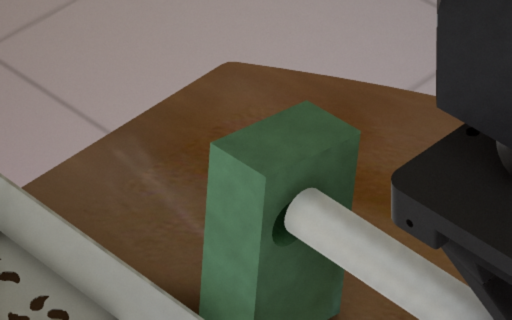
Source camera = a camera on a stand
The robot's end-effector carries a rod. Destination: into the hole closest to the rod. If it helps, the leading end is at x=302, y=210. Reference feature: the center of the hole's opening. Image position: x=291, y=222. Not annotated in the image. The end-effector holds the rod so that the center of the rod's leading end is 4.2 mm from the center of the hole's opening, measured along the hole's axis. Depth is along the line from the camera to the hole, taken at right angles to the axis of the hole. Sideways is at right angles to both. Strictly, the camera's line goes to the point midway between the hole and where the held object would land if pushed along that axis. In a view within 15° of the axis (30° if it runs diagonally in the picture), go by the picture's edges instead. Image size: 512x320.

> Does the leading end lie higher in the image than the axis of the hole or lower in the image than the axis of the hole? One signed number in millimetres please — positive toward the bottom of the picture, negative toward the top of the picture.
-5
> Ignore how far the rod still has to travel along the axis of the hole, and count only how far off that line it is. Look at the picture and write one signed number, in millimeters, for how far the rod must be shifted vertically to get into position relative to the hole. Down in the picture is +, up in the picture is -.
+5 mm
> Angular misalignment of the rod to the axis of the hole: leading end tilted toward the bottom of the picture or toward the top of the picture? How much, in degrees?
1° up
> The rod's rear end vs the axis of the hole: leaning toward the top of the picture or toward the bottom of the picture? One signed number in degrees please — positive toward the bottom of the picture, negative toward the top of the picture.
+1
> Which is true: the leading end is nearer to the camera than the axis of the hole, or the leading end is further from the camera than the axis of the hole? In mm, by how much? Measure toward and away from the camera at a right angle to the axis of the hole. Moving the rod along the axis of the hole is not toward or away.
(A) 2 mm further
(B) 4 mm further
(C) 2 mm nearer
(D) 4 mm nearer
D
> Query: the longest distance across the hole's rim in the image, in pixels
54
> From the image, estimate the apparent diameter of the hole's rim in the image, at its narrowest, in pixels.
30
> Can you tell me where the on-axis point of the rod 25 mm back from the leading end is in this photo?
x=356, y=245
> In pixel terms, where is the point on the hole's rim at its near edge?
x=278, y=214
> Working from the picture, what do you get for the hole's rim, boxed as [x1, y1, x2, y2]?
[272, 198, 310, 246]
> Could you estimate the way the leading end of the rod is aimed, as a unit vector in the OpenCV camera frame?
[-0.69, -0.44, 0.58]
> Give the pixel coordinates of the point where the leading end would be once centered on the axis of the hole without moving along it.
x=300, y=228
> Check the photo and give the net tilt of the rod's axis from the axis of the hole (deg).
1
